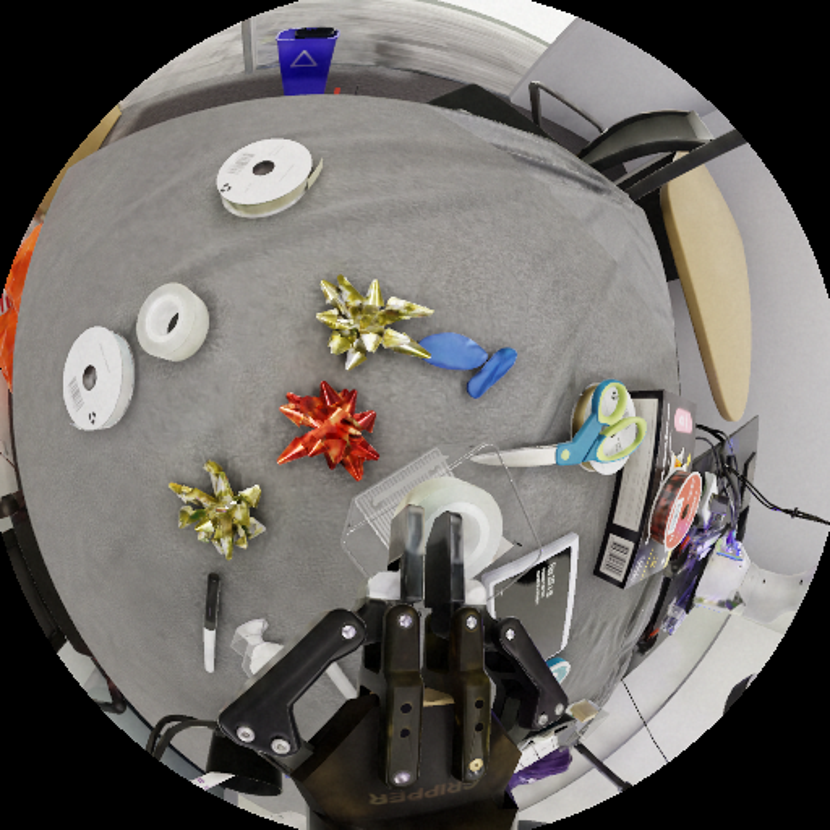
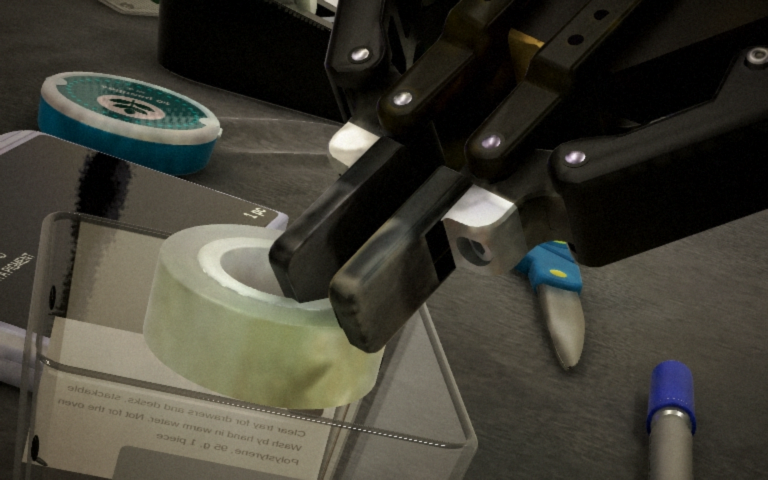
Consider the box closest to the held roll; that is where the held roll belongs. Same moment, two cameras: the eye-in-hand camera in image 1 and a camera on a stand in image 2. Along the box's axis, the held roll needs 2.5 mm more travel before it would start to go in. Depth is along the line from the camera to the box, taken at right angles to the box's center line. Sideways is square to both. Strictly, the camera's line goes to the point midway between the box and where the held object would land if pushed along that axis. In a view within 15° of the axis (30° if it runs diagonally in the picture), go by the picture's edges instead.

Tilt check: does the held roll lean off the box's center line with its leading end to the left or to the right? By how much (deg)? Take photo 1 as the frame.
2 degrees left
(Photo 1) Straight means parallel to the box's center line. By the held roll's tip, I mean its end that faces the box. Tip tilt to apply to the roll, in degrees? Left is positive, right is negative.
-2°
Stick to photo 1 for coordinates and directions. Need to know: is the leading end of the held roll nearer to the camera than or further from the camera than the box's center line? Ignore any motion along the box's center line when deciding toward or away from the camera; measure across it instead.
nearer
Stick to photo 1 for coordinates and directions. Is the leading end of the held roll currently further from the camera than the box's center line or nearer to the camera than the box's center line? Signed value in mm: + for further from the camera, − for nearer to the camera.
-25.2
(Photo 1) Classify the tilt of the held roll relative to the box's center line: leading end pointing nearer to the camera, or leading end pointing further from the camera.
further
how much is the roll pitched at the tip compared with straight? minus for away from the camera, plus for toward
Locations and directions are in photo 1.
-2°
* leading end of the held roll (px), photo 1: (440, 525)
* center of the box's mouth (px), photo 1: (459, 554)
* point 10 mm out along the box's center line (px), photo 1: (466, 562)
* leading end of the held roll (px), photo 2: (260, 352)
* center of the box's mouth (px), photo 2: (248, 318)
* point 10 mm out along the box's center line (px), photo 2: (258, 279)
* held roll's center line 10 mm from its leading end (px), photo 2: (270, 312)
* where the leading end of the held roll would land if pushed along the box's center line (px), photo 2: (257, 362)
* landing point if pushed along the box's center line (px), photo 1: (438, 523)
